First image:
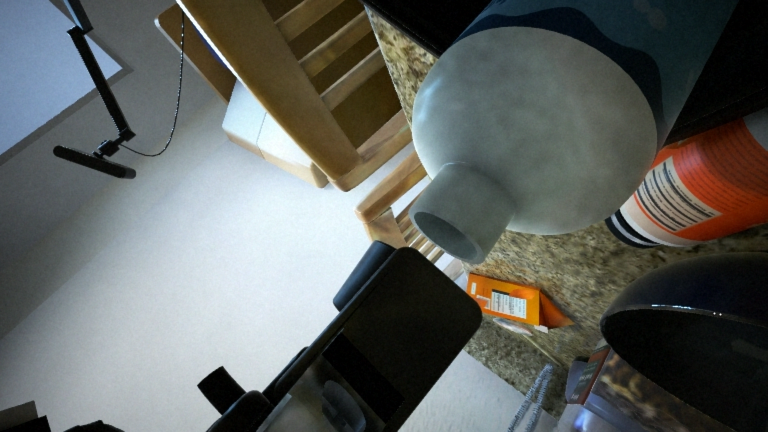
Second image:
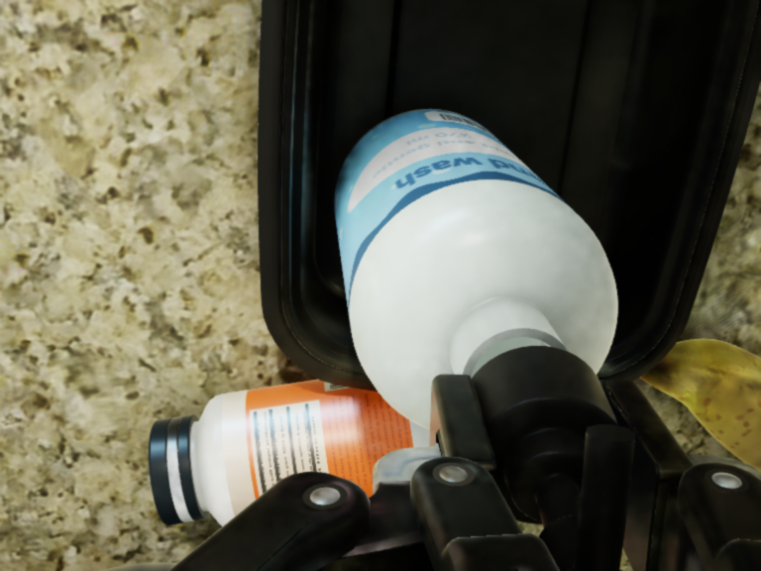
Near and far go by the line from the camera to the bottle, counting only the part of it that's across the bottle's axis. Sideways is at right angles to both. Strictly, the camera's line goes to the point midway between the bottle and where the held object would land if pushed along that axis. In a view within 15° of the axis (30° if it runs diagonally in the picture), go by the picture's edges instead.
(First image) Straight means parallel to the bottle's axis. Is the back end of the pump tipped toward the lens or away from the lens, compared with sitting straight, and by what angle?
Away from the lens, 5°
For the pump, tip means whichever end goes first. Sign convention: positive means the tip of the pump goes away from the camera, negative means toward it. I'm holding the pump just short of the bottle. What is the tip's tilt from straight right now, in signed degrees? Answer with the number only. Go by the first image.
-5
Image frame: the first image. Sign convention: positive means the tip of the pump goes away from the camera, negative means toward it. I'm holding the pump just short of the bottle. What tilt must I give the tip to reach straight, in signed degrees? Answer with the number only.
5
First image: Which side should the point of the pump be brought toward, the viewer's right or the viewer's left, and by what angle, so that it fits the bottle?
The viewer's right, 4°
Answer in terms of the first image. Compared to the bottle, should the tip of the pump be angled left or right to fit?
Right.
